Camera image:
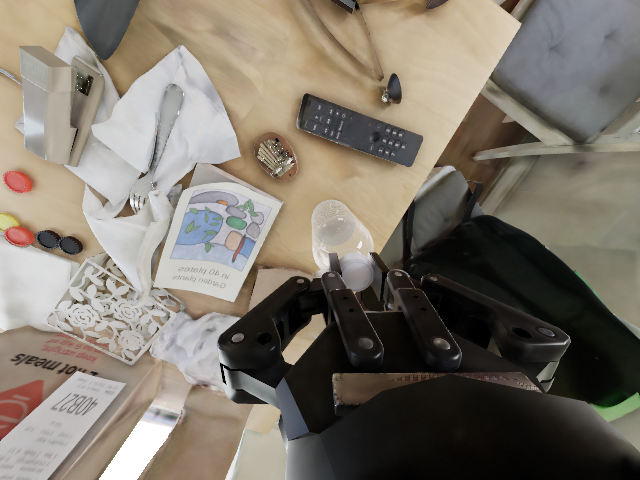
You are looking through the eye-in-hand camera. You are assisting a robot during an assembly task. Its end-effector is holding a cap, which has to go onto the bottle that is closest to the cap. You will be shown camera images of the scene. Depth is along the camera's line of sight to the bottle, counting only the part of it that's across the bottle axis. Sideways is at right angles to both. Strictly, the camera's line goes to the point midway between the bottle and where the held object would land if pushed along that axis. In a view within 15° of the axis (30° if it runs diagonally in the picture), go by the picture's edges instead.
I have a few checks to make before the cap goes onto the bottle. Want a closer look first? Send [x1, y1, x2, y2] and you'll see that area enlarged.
[290, 210, 390, 310]
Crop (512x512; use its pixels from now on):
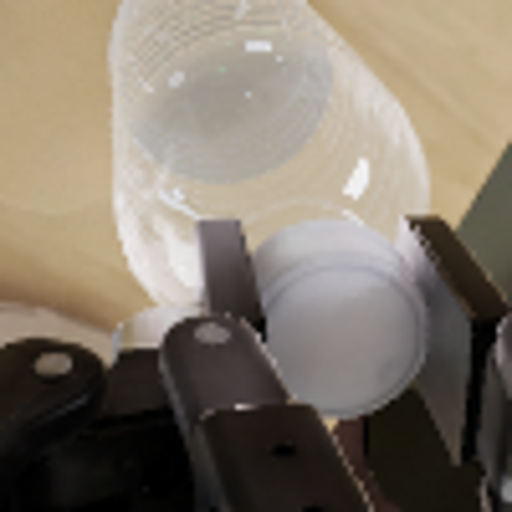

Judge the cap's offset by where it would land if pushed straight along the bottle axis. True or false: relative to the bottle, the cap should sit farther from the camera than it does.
True
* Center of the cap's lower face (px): [322, 304]
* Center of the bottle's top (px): [300, 277]
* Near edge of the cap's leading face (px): [290, 224]
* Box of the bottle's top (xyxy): [218, 200, 382, 350]
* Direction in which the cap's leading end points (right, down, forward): [-0.02, -0.31, 0.95]
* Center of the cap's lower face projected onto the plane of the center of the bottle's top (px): [306, 265]
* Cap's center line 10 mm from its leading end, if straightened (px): [335, 335]
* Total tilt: 1.1 deg
